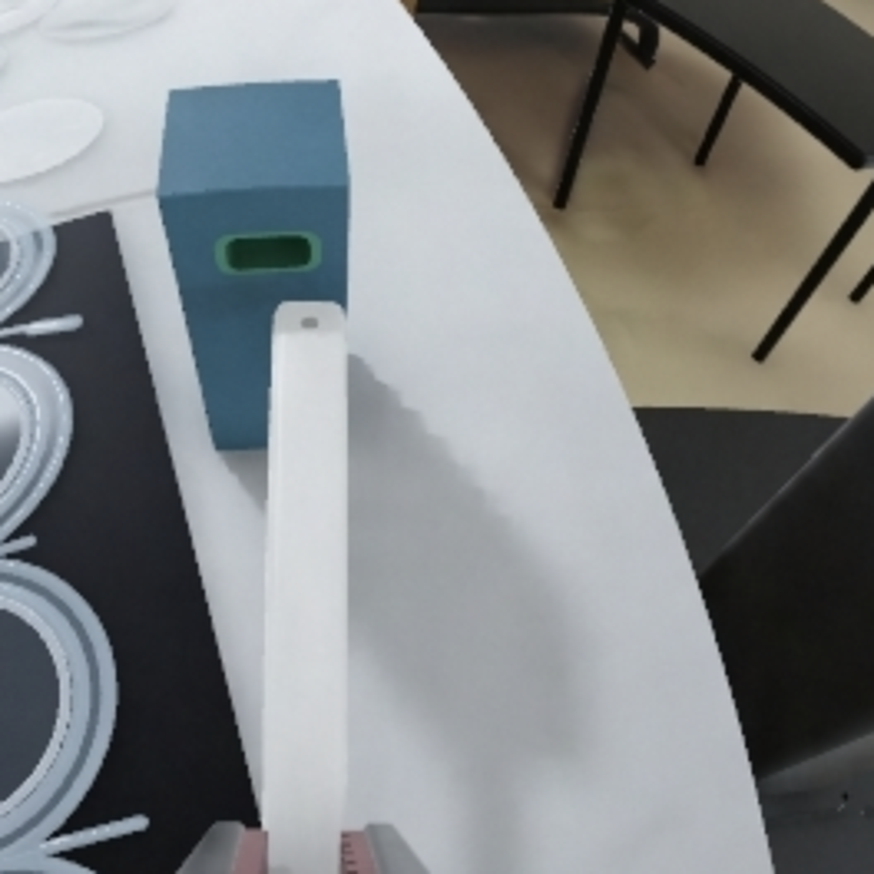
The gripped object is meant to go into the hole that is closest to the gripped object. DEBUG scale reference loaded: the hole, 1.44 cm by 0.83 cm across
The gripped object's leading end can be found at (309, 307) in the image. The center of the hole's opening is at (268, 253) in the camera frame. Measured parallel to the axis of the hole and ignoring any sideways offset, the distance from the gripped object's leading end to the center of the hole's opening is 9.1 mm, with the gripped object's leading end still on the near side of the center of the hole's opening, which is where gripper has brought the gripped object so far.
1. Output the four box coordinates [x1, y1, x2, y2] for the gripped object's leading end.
[278, 297, 341, 316]

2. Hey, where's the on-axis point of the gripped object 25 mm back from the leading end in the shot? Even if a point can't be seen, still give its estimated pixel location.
(308, 410)

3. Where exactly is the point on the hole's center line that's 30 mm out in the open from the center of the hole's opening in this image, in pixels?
(269, 373)

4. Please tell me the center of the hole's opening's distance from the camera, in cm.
16.6 cm

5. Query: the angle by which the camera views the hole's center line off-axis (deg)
42.6°

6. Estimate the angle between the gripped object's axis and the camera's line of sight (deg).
44.8°

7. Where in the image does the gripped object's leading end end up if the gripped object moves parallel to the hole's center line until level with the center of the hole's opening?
(308, 273)

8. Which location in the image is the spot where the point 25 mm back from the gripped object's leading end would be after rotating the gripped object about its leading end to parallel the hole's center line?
(314, 413)

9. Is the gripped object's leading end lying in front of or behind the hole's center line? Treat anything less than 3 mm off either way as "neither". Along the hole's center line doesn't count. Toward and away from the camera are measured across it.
behind

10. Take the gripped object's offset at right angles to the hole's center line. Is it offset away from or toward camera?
Away
